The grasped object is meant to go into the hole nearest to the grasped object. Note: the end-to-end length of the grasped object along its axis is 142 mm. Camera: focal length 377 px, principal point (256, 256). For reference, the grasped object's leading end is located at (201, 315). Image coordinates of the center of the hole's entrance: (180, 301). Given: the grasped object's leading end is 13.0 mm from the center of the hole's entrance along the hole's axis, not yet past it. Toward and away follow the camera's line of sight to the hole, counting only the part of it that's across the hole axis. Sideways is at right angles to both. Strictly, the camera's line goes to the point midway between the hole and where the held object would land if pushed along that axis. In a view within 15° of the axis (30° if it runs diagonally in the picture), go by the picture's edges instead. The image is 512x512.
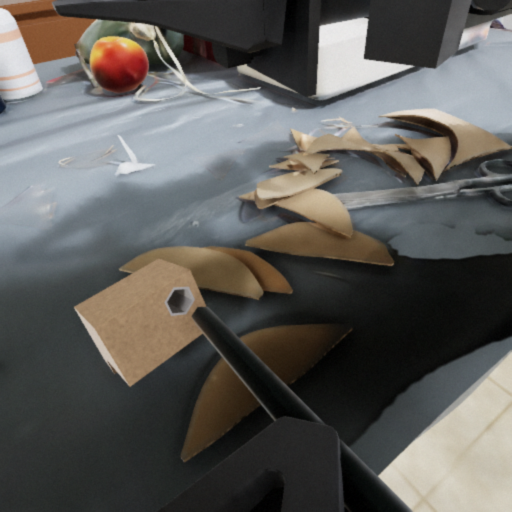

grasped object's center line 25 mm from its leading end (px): (223, 339)
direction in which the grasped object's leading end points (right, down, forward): [-0.45, -0.22, 0.87]
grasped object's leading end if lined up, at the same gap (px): (194, 308)
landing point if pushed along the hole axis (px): (186, 307)
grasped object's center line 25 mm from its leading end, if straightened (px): (234, 332)

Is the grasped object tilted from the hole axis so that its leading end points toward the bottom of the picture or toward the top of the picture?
up

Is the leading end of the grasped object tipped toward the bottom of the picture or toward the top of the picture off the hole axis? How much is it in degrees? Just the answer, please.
up, 9°

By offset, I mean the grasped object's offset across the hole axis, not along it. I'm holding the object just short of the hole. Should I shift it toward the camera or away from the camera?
I should shift it toward the camera.

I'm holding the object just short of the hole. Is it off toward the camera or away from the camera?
It's off away from the camera.

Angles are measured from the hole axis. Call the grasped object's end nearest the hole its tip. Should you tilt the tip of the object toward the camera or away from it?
toward
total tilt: 12°
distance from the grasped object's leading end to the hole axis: 0.0048 m
